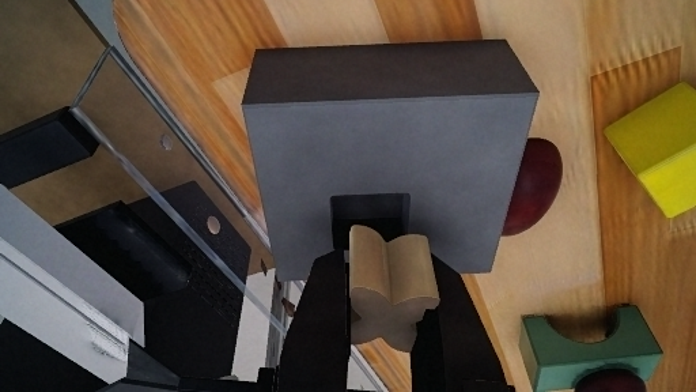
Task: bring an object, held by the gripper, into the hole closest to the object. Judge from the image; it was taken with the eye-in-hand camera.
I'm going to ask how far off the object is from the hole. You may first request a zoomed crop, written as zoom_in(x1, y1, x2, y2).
zoom_in(250, 142, 500, 392)
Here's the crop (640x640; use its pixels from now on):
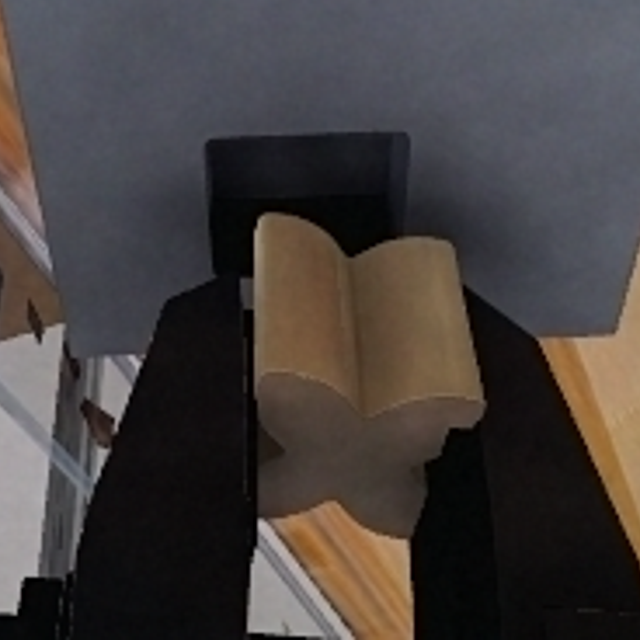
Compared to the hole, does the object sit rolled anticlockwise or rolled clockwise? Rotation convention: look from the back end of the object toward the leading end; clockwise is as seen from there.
Clockwise
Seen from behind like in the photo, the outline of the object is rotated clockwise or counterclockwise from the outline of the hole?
clockwise
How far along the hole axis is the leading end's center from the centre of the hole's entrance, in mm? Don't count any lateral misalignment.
13.6 mm
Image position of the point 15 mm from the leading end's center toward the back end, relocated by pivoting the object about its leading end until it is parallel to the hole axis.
(345, 397)
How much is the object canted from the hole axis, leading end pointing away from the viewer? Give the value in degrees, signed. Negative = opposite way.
6
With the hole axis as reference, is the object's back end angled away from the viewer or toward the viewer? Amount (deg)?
6° toward
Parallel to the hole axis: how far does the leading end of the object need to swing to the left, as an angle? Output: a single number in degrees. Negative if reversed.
1
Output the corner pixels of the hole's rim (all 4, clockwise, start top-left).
(202, 138), (412, 129), (400, 271), (212, 278)
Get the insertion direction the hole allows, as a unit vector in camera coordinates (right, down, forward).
[-0.03, -0.67, 0.74]
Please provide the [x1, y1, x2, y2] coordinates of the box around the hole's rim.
[202, 129, 412, 278]
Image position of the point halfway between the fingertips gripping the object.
(336, 349)
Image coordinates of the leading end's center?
(335, 297)
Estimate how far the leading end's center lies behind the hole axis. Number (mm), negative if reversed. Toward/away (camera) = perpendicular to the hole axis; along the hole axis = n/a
2.4
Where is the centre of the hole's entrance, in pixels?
(307, 208)
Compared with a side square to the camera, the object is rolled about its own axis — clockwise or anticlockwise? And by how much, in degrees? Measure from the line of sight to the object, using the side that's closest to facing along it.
17° clockwise
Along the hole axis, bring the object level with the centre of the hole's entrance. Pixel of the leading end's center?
(326, 219)
